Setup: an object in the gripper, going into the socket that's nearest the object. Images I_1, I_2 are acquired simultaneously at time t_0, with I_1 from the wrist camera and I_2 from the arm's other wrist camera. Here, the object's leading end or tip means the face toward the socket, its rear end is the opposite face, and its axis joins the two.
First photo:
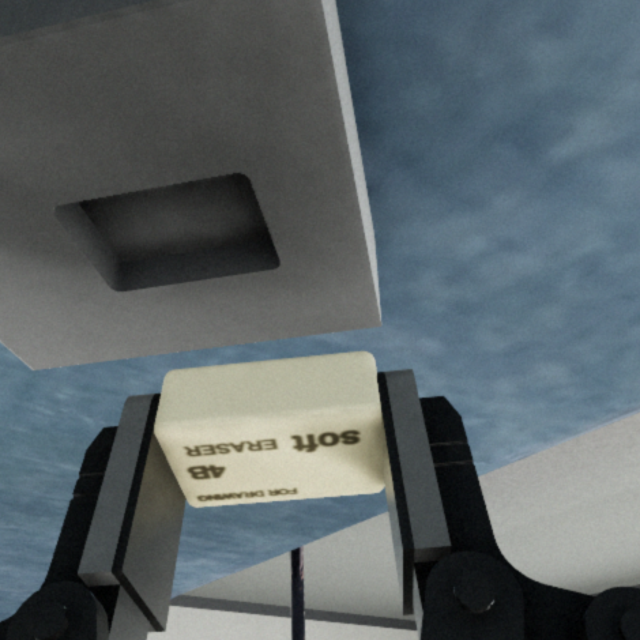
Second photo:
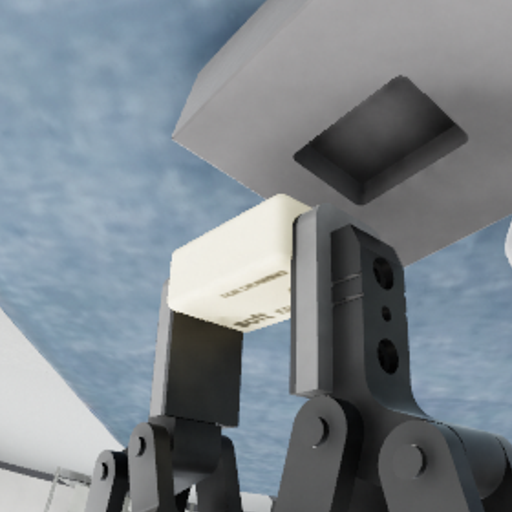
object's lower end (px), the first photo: [277, 401]
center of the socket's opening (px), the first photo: [172, 239]
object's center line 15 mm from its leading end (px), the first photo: [276, 461]
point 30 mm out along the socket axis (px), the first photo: [153, 357]
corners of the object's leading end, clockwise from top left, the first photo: [163, 366], [373, 345], [378, 432], [197, 448]
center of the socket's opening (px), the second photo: [378, 147]
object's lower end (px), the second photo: [262, 240]
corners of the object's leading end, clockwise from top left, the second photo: [170, 249], [281, 187], [362, 231], [248, 279]
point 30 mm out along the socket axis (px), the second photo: [374, 234]
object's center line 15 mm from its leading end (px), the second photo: [260, 299]
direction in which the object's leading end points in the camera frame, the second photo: [0.04, -0.91, 0.40]
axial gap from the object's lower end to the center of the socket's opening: 32.4 mm
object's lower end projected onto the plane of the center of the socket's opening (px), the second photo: [282, 148]
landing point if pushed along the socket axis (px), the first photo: [281, 279]
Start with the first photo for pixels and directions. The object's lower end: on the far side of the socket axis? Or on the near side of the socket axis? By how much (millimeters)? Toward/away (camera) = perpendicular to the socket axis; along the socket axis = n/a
far side, 8.7 mm
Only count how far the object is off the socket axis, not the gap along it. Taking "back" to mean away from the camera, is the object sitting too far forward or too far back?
too far back
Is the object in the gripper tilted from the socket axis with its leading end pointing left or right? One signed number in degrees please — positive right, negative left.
1.4
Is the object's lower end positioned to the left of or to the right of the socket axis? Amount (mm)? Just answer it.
right, 24.6 mm
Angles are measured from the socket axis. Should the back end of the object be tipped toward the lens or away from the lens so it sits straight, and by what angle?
Away from the lens, 13.0°
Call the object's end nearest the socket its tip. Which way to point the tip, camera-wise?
Toward the camera.
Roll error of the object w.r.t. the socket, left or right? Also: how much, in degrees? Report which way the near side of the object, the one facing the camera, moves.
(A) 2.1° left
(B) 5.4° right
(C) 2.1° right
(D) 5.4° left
B
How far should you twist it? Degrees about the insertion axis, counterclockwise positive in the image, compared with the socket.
+5.4
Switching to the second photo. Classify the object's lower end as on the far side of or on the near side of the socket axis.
far side
